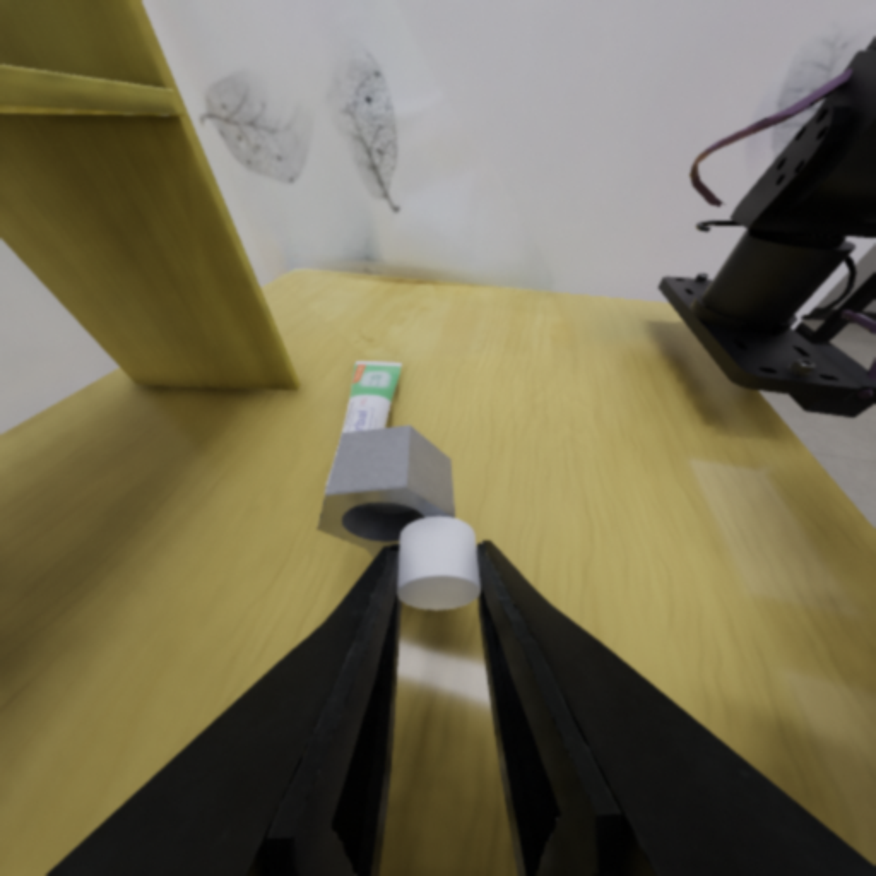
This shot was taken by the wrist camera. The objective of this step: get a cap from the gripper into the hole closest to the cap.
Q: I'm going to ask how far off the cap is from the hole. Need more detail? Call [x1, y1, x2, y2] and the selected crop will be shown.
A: [300, 420, 580, 700]
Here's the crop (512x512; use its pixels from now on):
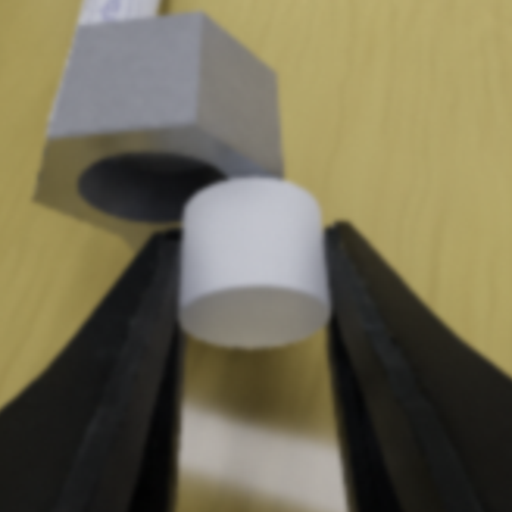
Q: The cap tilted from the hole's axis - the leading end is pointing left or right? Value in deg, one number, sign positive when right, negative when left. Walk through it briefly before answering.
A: Leading end at (252, 216)
10 mm back along its center line: (253, 269)
If it were straight, that would be at (253, 272)
The difference has a component of 0.9 px left
At about 5.8 px/mm, that's 0.9 / 5.8 = 0.2 mm
Its rear end leans asin(0.2 / 10) = 1° that way, so its leading end points right
Answer: 1
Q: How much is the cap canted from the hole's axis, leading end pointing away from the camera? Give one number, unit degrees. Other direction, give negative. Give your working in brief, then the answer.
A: Leading end at (252, 216)
10 mm back along its center line: (253, 269)
If it were straight, that would be at (253, 272)
The difference has a component of 2.5 px closer to the camera
At about 2.13 px/mm, that's 2.5 / 2.13 = 1.2 mm
Its rear end leans asin(1.2 / 10) = 7° that way, so its leading end points farther from the camera
Answer: 7
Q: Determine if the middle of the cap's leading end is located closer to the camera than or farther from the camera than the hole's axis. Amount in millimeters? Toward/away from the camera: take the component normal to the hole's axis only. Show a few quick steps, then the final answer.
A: Leading end at (252, 216), hole at (155, 191)
Gap along the axis ≈ 1.4 mm
Pushed straight in, it lands at (251, 208)
Its miss has a component of 16.8 px farther from the camera
Scale that way ≈ 2.5 px/mm
Offset = 16.8 / 2.5 = 6.7 mm
Answer: Farther, 6.7 mm
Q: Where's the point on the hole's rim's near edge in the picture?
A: (151, 151)
